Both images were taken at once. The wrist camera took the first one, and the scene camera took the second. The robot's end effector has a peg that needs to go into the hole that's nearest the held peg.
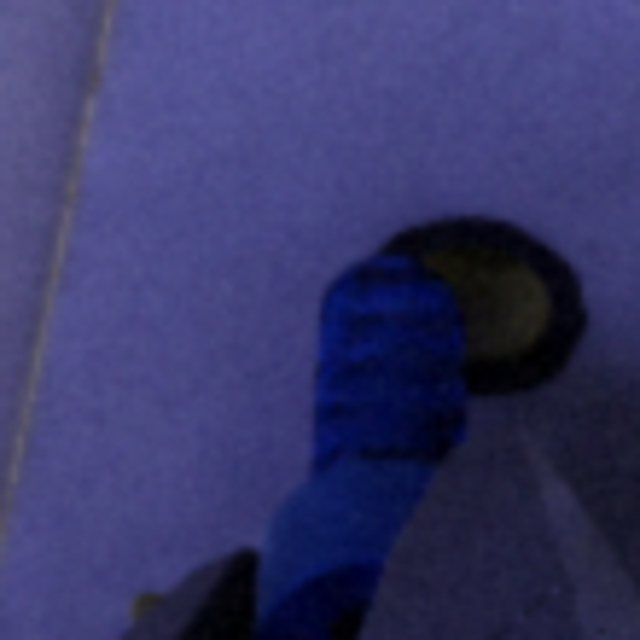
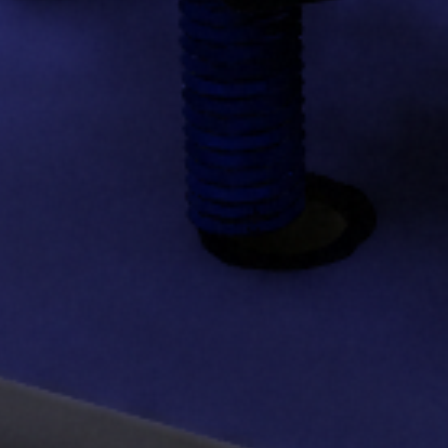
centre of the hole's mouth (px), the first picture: (474, 307)
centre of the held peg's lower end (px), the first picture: (392, 316)
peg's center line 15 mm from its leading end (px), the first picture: (388, 486)
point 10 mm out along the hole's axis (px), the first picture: (459, 418)
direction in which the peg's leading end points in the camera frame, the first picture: [0.04, -0.46, 0.89]
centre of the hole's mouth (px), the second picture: (285, 220)
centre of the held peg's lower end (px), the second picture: (246, 210)
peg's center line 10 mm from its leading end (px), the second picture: (242, 79)
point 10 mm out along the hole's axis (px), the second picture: (281, 98)
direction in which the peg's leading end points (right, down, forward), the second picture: [0.02, 0.88, 0.47]
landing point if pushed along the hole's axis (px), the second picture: (248, 251)
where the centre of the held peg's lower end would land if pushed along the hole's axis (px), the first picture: (398, 280)

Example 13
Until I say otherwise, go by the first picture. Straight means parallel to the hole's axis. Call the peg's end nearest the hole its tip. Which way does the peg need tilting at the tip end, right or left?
Right

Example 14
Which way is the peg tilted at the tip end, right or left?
Left

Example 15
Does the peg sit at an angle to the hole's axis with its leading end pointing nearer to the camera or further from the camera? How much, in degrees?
1.7° further

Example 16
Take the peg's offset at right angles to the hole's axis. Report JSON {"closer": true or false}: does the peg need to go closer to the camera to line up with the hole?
{"closer": false}

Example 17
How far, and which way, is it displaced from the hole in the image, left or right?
4.5 mm left

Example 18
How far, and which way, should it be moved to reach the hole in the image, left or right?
4.5 mm right
